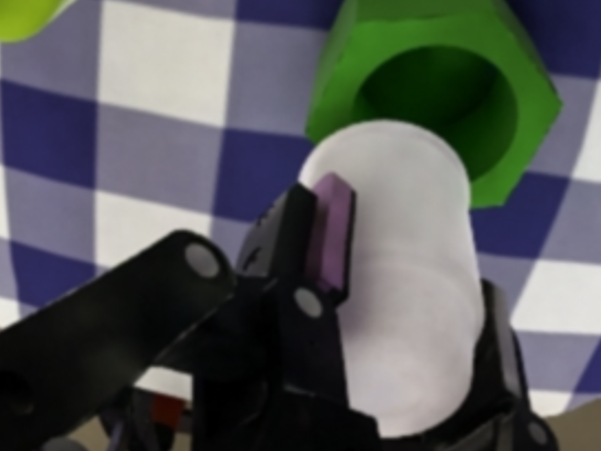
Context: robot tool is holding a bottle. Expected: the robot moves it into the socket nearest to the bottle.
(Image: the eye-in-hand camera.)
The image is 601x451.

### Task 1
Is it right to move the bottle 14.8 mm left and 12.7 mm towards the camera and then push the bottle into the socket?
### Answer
No. That move goes the wrong way. Swing the bottle's rear end 4 deg away from the camera, pivoting on its leading end. Shift the bottle 14.8 mm right and 12.7 mm towards the camera. Then push it straight in.
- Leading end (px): (383, 196)
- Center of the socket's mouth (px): (434, 122)
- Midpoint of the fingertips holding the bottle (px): (392, 254)
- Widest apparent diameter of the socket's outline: 168 px
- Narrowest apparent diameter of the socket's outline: 144 px
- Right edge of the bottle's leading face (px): (469, 189)
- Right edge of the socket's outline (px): (518, 114)
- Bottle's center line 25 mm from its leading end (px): (383, 251)
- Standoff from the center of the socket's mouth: 14.9 mm
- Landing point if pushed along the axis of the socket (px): (383, 165)
